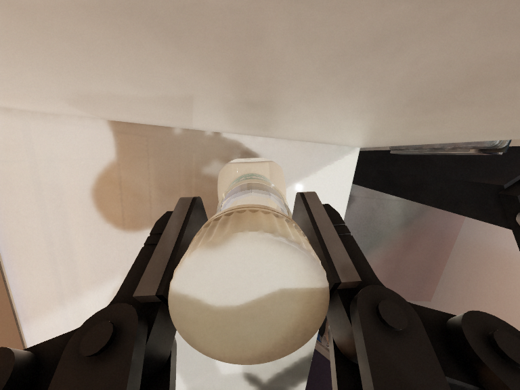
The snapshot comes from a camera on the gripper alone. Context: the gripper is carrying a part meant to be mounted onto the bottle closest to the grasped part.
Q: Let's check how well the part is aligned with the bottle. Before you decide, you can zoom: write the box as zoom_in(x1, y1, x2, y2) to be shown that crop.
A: zoom_in(130, 150, 320, 340)
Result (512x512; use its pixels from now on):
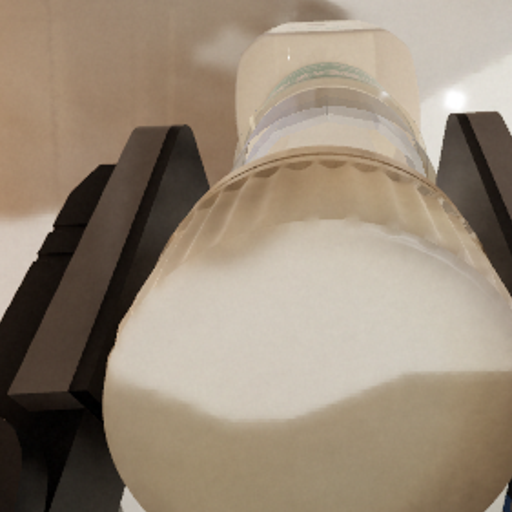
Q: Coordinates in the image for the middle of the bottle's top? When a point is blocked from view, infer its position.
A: (334, 212)
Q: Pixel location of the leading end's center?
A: (326, 295)
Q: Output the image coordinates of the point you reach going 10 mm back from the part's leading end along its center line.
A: (326, 350)
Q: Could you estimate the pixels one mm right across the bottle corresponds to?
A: 5.7
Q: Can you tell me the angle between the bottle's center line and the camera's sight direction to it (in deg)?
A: 25.0
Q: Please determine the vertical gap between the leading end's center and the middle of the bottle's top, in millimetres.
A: 21.8
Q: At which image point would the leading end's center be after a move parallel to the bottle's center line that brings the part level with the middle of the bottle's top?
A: (325, 220)
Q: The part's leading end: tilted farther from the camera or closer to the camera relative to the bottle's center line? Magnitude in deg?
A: 0.8 degrees farther
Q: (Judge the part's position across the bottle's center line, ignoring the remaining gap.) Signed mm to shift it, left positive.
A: -1.7 mm
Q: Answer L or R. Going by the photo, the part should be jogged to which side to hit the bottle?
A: R
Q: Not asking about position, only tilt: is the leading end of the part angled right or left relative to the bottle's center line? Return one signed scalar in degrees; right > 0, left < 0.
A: 0.6
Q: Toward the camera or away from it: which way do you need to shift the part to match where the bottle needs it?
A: Toward
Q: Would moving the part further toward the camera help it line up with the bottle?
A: Yes
